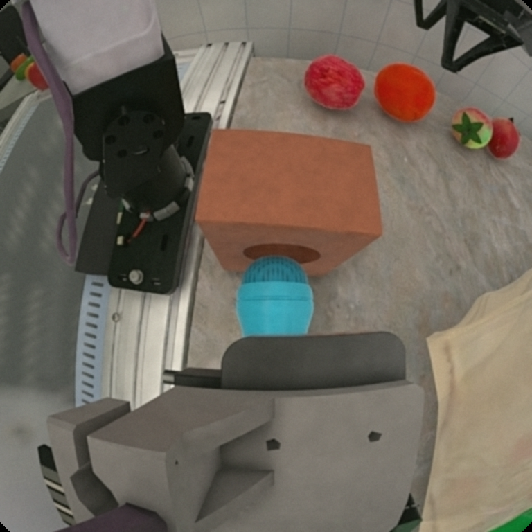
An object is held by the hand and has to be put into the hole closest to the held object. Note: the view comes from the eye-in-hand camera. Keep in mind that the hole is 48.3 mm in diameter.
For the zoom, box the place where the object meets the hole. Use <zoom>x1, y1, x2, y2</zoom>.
<zoom>180, 200, 340, 360</zoom>
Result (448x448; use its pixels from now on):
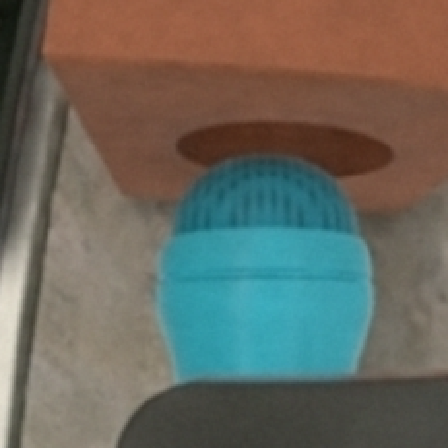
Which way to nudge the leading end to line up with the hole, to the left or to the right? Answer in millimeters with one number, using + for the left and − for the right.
-4
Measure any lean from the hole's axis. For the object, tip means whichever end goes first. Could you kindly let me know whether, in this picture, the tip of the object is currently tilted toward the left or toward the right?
The tip is tilted toward the left.
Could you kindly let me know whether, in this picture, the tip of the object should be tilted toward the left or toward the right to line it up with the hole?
The tip should be tilted toward the right.
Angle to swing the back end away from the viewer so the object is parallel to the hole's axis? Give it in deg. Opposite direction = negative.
0
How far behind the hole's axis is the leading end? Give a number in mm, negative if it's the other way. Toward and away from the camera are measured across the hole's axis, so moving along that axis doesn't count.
4
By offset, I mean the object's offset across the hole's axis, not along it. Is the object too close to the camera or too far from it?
Too far
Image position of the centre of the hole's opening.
[284, 154]
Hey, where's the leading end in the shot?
[264, 159]
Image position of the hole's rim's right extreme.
[393, 160]
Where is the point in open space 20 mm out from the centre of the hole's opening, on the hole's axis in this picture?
[280, 244]
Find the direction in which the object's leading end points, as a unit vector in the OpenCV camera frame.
[0.00, -0.98, 0.22]
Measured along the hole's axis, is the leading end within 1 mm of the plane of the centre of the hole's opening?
Yes
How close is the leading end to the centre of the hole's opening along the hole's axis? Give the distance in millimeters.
0 mm
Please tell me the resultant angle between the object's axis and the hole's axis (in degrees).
3
